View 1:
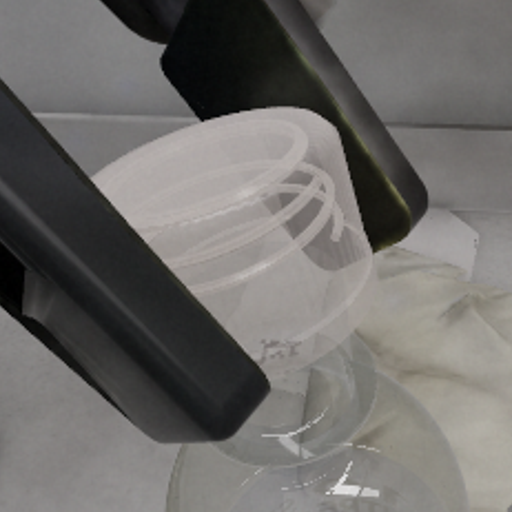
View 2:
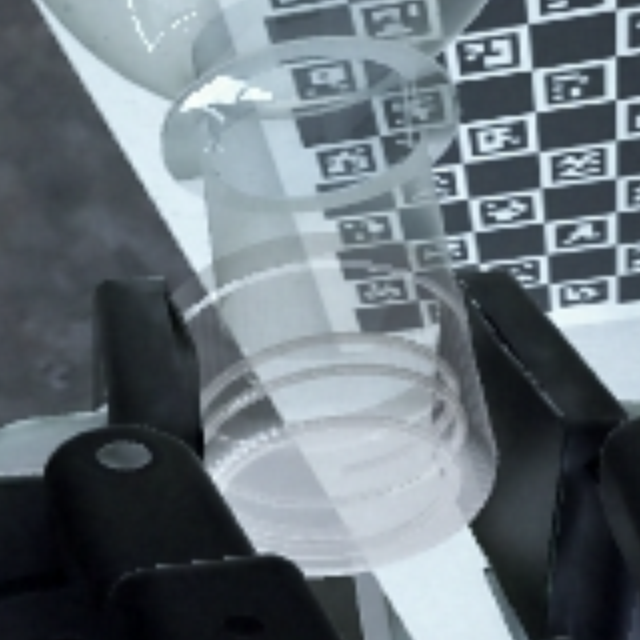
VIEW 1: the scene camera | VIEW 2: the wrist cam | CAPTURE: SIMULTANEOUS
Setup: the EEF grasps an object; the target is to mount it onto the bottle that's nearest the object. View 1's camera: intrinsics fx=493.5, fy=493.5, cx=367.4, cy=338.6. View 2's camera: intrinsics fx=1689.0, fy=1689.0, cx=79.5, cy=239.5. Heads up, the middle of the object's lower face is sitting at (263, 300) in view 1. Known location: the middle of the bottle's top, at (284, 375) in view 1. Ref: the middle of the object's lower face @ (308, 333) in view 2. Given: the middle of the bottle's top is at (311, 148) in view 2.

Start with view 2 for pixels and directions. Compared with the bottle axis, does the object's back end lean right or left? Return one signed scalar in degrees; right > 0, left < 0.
1
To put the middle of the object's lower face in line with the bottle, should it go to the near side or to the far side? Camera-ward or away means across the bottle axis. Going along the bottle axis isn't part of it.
Near side
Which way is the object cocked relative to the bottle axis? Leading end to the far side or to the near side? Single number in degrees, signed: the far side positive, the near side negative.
11
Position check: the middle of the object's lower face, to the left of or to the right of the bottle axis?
Left
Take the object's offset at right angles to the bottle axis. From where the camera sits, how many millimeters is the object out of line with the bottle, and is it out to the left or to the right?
3 mm, to the left
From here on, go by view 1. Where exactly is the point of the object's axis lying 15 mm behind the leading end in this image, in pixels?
(216, 197)
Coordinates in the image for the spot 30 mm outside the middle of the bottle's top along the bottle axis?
(242, 219)
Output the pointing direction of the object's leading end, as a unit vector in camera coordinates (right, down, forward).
[0.22, 0.72, 0.66]
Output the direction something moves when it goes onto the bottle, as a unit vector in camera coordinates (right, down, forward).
[0.05, 0.69, 0.72]
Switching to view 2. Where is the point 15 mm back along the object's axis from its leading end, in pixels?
(329, 460)
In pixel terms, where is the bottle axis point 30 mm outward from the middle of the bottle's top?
(353, 413)
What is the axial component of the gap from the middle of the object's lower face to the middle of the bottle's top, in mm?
20 mm
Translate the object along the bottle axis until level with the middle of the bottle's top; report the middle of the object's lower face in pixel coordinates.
(283, 164)
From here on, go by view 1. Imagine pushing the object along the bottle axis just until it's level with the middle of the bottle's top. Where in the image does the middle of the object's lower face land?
(288, 392)
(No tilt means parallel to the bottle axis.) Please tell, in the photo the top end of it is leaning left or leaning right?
left
